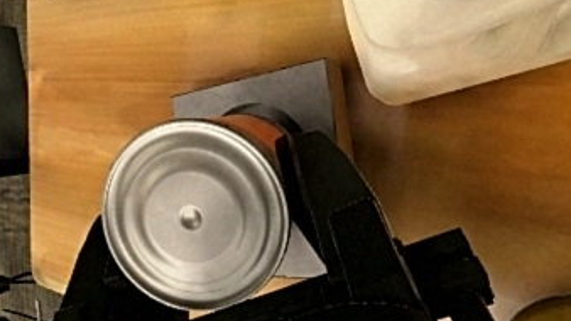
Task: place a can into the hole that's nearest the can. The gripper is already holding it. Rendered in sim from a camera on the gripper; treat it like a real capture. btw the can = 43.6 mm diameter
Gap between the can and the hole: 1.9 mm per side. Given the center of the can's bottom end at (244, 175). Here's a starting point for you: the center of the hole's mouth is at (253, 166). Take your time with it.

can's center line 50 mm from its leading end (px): (203, 207)
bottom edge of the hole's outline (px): (266, 229)
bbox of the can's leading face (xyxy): [186, 113, 306, 234]
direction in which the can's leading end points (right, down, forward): [0.25, -0.13, 0.96]
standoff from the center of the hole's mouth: 9.5 mm
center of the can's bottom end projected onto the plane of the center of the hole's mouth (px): (256, 172)
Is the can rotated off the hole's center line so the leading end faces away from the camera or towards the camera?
away
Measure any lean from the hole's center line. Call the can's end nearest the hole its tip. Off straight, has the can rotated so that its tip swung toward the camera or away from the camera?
Away from the camera
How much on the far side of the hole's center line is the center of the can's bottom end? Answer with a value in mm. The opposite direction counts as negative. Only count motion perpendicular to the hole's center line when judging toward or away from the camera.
-0.9
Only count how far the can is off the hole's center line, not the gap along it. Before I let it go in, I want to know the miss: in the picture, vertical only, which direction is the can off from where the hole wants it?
Down
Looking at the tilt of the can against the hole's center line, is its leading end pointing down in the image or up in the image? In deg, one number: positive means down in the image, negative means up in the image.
-6
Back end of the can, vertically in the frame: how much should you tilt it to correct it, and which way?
6°, up
